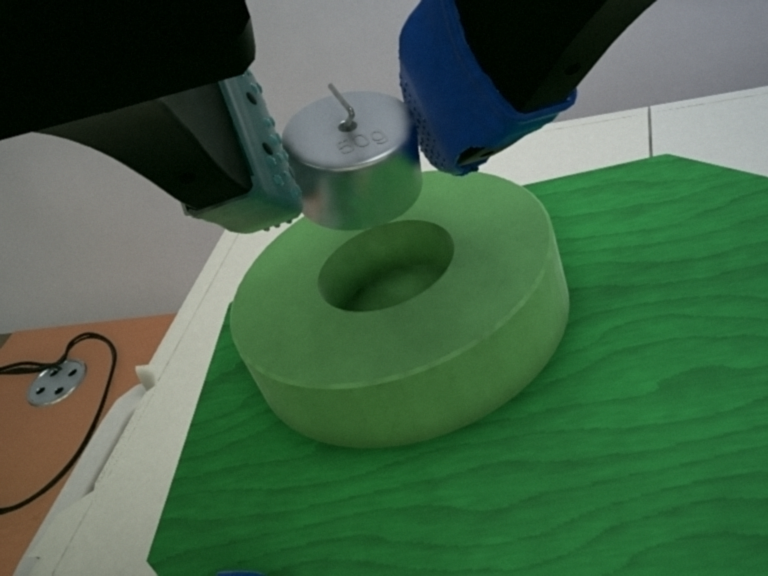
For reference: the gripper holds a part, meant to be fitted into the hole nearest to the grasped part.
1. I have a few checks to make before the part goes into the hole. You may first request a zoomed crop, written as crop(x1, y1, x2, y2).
crop(280, 70, 580, 370)
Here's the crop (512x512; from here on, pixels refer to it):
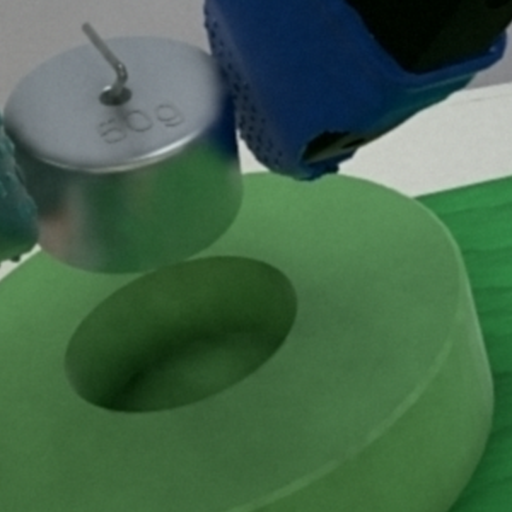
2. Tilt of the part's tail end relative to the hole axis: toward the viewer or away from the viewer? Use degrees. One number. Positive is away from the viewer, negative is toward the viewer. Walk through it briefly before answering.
If it were straight, the part would be seen about 61° from end-on
It's seen about 52° from end-on
Its tail end leans 61 - 52 = 9° toward the viewer, so its lower end points away from the viewer
Final answer: -9
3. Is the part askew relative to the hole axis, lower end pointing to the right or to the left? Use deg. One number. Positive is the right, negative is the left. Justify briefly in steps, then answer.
Lower end at (135, 205)
20 mm back along its center line: (107, 53)
If it were straight, that would be at (73, 49)
The difference has a component of 29.5 px to the right
At about 9.63 px/mm, that's 29.5 / 9.63 = 3.1 mm
Its tail end leans asin(3.1 / 20) = 9° that way, so its lower end points to the left
Final answer: -9
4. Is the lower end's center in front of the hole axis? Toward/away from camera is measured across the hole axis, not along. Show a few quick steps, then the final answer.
Lower end at (135, 205), hole at (179, 329)
Gap along the axis ≈ 16.9 mm
Pushed straight in, it lands at (181, 321)
Its miss has a component of 6.9 px away from the viewer
Scale that way ≈ 4.7 px/mm
Offset = 6.9 / 4.7 = 1.5 mm
Final answer: No
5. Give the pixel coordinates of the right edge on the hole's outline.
(293, 284)
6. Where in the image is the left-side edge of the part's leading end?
(29, 233)
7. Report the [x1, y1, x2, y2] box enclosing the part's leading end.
[28, 140, 244, 278]
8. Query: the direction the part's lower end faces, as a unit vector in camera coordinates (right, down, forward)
[0.12, 0.70, 0.70]
